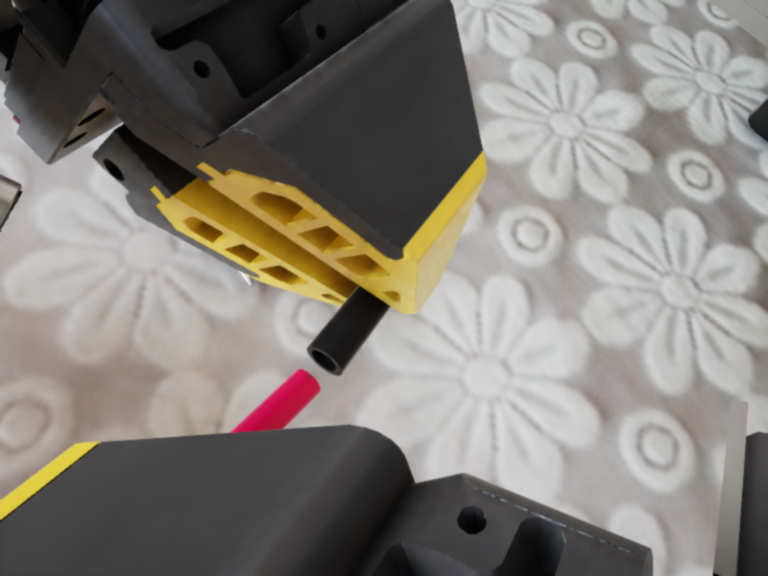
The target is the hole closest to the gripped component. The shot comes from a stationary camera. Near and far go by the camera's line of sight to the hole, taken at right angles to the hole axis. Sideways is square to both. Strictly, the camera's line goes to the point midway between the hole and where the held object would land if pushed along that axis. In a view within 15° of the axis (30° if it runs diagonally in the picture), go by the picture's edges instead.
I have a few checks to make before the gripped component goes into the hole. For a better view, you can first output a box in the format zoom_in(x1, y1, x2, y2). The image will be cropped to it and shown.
zoom_in(230, 310, 370, 450)
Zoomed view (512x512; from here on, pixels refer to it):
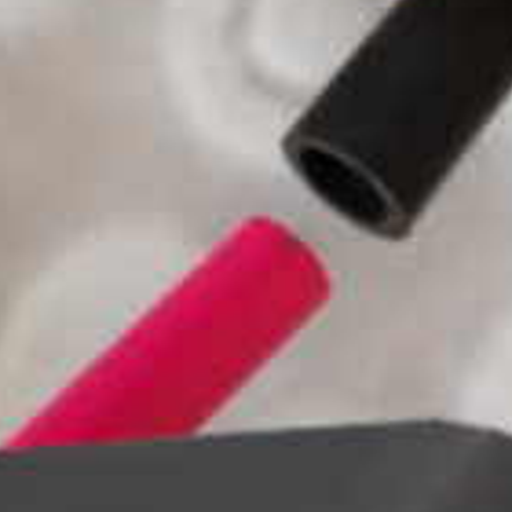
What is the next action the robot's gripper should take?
Tilt the gripped component's back end 8° right and 10° away from the camera, pivoting on its leading end. Then guide it straight in.
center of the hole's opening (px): [343, 187]
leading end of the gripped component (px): [285, 263]
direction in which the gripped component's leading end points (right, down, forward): [0.57, -0.52, 0.64]
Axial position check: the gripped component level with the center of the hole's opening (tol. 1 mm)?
no
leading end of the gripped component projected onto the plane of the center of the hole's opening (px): [344, 187]
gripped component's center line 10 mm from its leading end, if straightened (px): [185, 392]
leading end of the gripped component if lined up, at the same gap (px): [285, 262]
